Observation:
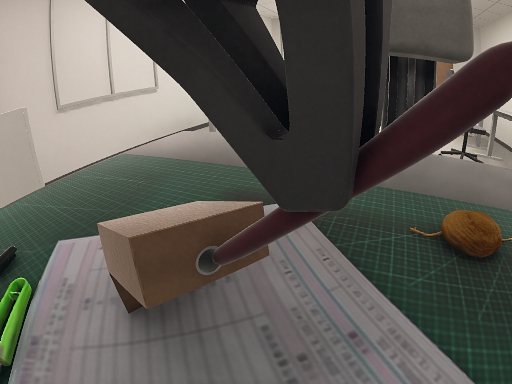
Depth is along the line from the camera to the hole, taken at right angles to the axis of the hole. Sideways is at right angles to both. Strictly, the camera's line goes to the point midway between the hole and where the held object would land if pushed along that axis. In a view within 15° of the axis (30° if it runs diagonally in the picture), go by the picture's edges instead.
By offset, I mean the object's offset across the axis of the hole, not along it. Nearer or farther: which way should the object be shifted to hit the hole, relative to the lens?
Nearer

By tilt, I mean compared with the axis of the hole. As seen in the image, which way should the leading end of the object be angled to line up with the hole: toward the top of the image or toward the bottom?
top

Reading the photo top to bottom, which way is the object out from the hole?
Toward the top

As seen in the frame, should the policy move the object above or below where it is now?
Below

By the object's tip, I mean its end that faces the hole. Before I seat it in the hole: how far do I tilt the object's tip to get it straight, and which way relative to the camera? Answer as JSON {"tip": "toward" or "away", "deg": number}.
{"tip": "toward", "deg": 19.2}

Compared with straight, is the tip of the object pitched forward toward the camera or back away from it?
The tip is pitched back away from the camera.

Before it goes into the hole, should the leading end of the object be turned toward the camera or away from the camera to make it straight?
toward
